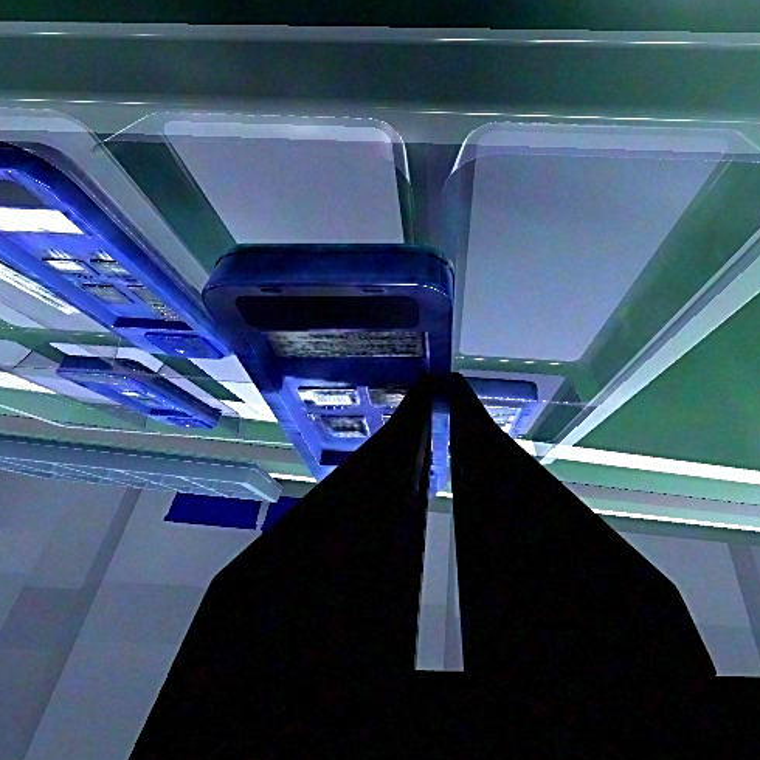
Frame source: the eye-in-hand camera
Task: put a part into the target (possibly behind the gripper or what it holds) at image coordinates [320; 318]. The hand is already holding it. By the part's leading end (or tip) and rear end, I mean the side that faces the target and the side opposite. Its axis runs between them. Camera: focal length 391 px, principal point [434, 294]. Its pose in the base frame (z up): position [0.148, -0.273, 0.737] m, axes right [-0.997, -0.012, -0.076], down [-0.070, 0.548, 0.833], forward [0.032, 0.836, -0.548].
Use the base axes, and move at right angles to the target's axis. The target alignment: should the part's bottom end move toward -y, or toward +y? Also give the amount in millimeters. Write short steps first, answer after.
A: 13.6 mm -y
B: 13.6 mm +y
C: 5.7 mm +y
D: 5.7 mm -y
Move to the right ≈ -25.4 mm, along [-0.97, 0.26, 0.00]
Move away from the viewer ≈ 12.7 mm, along [0.26, 0.97, 0.00]
y: -25.4 × 0.26 + 12.7 × 0.97 = 5.7 mm
Answer: C
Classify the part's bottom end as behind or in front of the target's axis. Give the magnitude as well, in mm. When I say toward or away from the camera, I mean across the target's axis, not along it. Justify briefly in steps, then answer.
Leading end at [376, 389], target at [320, 318]
Gap along the axis ≈ 28.9 mm
Pushed straight in, it lands at [388, 316]
Its miss has a component of 15.5 px toward the viewer
Scale that way ≈ 1.21 px/mm
Offset = 15.5 / 1.21 = 12.8 mm
Answer: 12.8 mm in front
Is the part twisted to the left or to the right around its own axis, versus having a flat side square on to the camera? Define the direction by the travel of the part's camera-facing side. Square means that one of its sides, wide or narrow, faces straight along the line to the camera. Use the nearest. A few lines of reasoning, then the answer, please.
Across its leading end, its midline runs from [290, 389] to [463, 390]
Square to the camera, that would run from [287, 380] to [460, 397]
So it's rolled about 10° to the left
Answer: left
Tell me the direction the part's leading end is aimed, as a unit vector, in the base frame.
[0.06, 0.19, -0.98]
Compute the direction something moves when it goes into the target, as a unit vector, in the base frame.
[0.00, 0.00, -1.00]
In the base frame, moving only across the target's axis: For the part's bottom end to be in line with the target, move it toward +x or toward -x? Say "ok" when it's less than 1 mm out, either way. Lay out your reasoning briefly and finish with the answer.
Move to the right ≈ -25.4 mm, along [-0.97, 0.26, 0.00]
Move away from the viewer ≈ 12.7 mm, along [0.26, 0.97, 0.00]
x: -25.4 × -0.97 + 12.7 × 0.26 = 27.9 mm
Answer: +x
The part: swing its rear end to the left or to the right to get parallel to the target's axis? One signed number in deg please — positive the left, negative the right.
1
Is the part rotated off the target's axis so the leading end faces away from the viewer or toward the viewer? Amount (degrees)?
11° away
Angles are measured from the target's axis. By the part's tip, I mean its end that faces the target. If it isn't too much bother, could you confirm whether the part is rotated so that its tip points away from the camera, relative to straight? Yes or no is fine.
Yes
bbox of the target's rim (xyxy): [58, 140, 429, 393]
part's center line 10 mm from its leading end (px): [373, 416]
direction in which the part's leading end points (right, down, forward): [0.01, -0.72, 0.70]
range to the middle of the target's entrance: 16.2 cm
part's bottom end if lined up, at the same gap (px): [300, 389]
